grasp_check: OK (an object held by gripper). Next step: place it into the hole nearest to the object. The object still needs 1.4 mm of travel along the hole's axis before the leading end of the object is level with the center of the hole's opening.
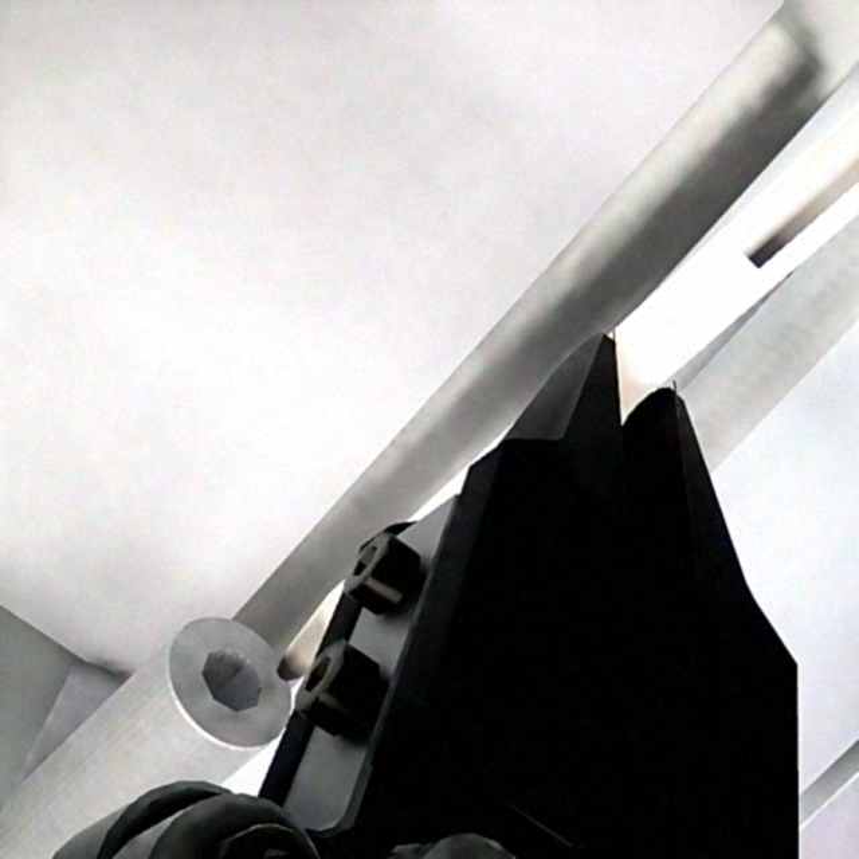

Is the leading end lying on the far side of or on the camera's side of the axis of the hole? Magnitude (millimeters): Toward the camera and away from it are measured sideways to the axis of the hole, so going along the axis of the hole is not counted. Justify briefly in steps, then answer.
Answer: Leading end at (284, 672), hole at (232, 679)
Gap along the axis ≈ 1.4 mm
Pushed straight in, it lands at (278, 678)
Its miss has a component of 36.1 px away from the camera
Scale that way ≈ 5.22 px/mm
Offset = 36.1 / 5.22 = 6.9 mm
Final answer: Far side, 6.9 mm

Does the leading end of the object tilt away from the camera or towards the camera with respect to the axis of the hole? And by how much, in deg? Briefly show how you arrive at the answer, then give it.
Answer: If it were straight, the object would be seen about 48° from end-on
It's seen about 48° from end-on
Its rear end leans 48 - 48 = 0°
Final answer: 0°
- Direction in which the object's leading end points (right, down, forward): [-0.64, 0.63, 0.44]
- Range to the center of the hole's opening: 13.4 cm
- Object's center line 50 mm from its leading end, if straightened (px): (533, 458)
